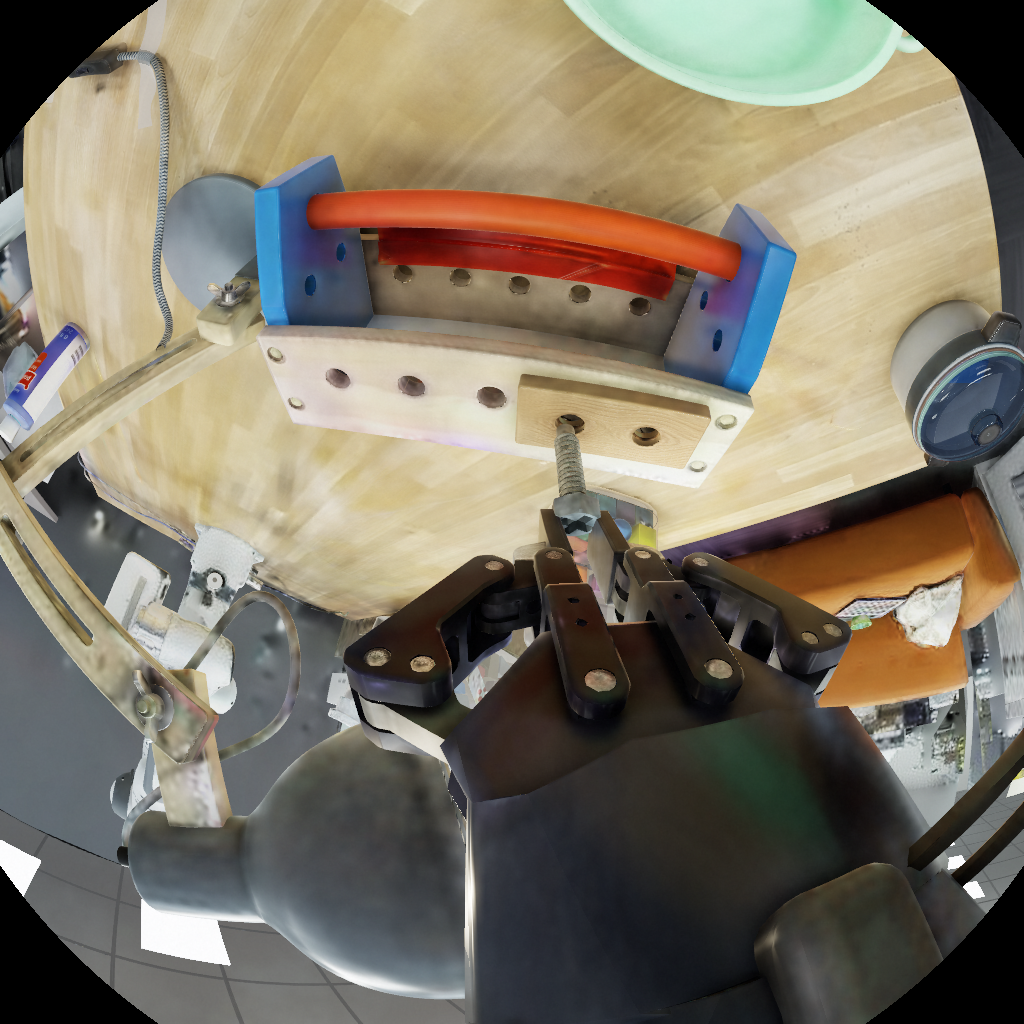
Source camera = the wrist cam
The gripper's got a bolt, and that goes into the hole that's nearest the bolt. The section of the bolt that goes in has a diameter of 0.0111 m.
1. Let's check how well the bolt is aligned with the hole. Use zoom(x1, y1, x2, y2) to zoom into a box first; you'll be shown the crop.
zoom(500, 380, 620, 500)
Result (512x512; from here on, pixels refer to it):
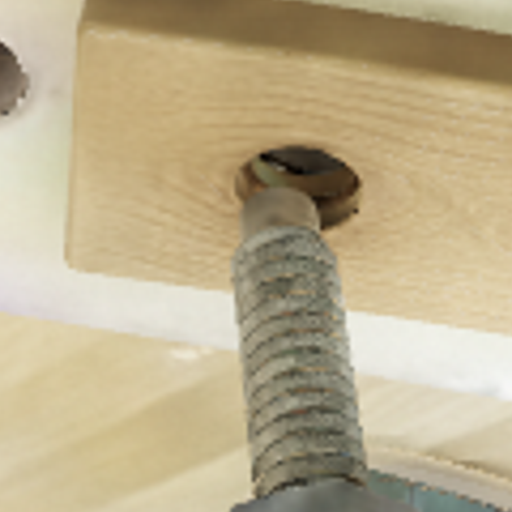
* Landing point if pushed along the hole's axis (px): x=278, y=193
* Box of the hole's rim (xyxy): [237, 148, 361, 232]
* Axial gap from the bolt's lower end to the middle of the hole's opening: 2.4 mm
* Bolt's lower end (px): x=277, y=210
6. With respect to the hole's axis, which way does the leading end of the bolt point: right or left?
Left
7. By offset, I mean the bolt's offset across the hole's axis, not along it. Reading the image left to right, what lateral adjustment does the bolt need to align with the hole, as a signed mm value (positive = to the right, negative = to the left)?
+2.2 mm
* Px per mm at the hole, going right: 9.2
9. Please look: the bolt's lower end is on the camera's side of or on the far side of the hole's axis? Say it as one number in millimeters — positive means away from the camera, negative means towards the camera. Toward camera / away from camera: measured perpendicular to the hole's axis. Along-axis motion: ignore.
0.7
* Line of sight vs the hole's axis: 47°
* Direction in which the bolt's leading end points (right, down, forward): [-0.02, -0.85, 0.52]
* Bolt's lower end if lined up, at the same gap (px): x=297, y=208
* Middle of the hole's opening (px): x=299, y=191
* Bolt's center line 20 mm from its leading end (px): x=294, y=355
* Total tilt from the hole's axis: 10°
